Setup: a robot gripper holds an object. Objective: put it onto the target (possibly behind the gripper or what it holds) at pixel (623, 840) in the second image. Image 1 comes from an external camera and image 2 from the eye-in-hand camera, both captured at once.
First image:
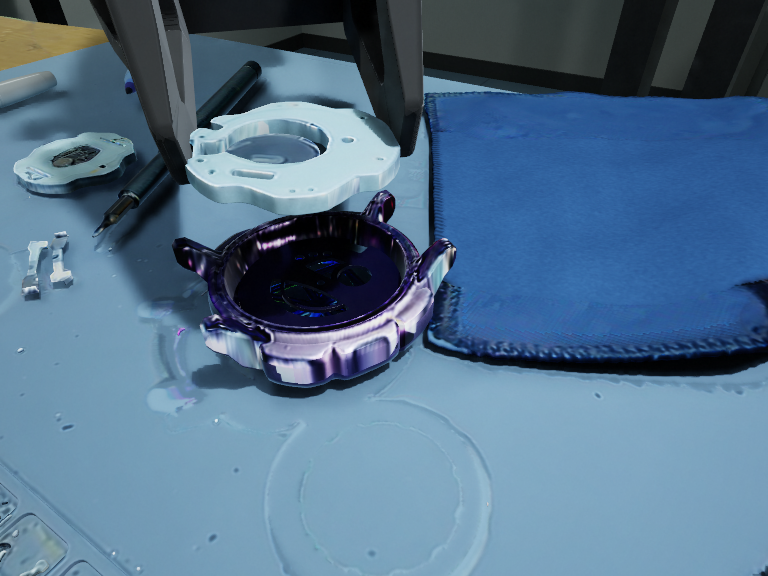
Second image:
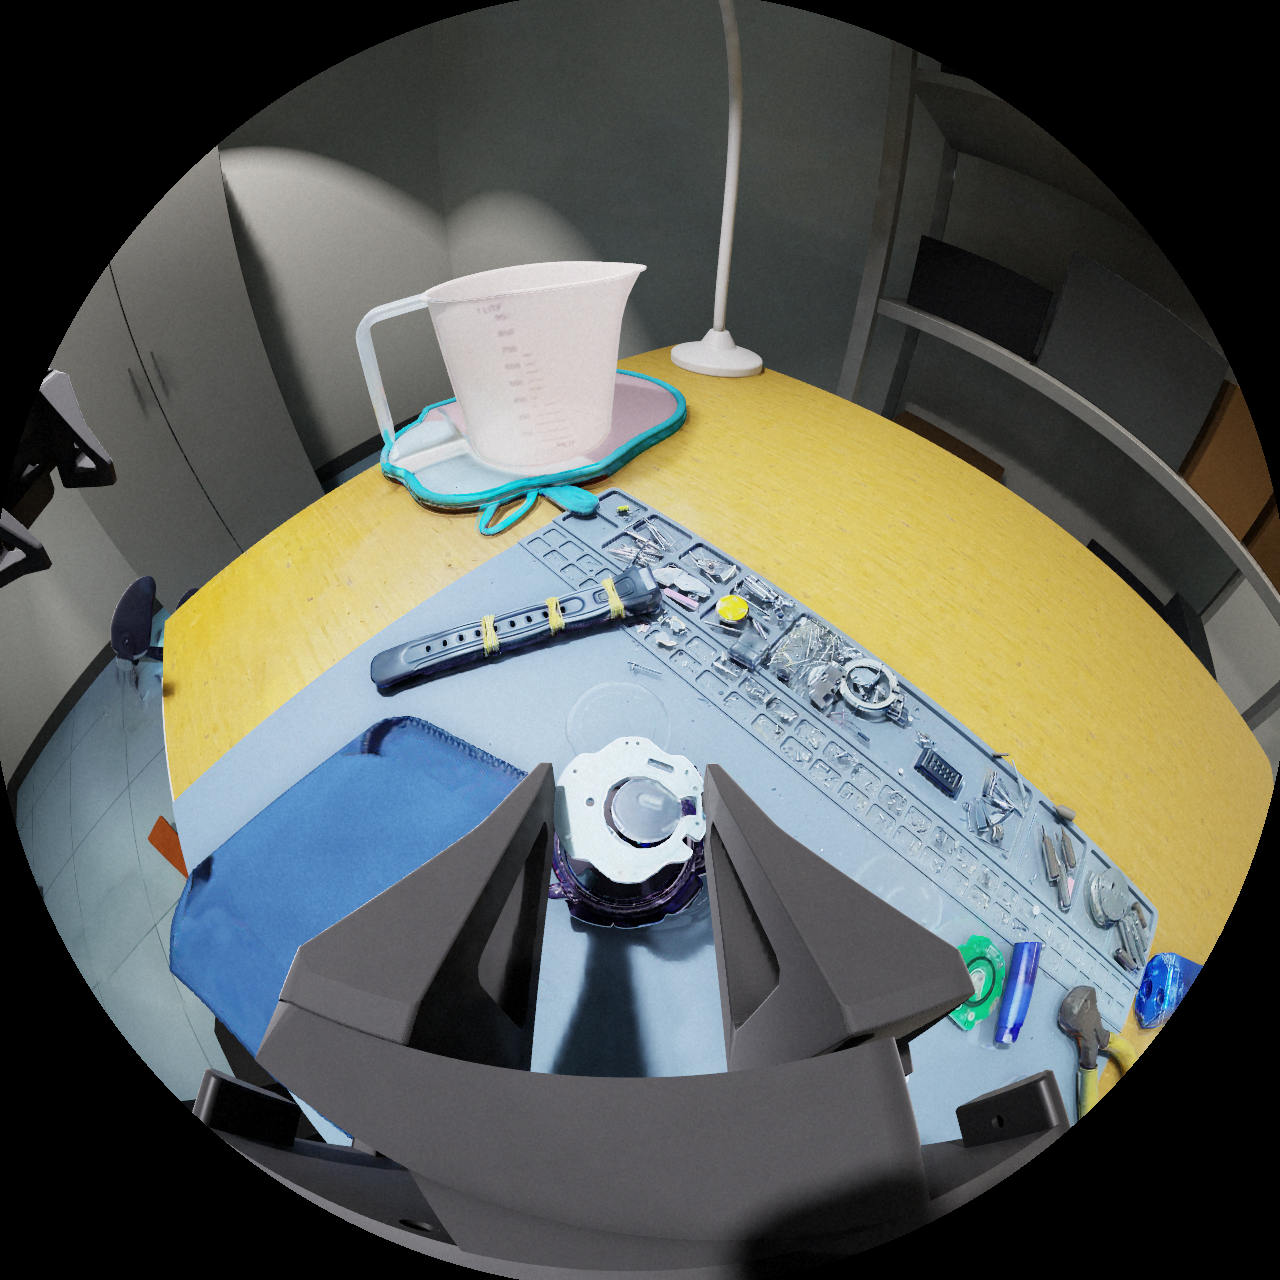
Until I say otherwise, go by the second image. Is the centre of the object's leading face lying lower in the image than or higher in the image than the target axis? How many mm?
2 mm higher
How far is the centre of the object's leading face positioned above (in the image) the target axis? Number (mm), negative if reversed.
+2
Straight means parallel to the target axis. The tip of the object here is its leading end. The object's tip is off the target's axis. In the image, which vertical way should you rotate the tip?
Up
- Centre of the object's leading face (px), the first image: (295, 158)
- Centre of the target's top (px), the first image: (320, 282)
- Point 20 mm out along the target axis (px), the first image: (312, 208)
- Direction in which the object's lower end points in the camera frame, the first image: [-0.03, 0.75, 0.66]
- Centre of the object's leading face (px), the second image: (630, 809)
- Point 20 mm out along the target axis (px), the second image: (622, 827)
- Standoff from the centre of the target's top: 33 mm
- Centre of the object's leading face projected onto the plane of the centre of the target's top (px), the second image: (631, 834)
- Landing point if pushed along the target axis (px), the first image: (312, 289)
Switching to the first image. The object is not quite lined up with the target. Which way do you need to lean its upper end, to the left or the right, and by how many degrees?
To the left, 2°
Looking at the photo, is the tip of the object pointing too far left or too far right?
It's pointing too far left.
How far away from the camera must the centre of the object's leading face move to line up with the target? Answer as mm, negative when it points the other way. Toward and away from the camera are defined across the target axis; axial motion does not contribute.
+2
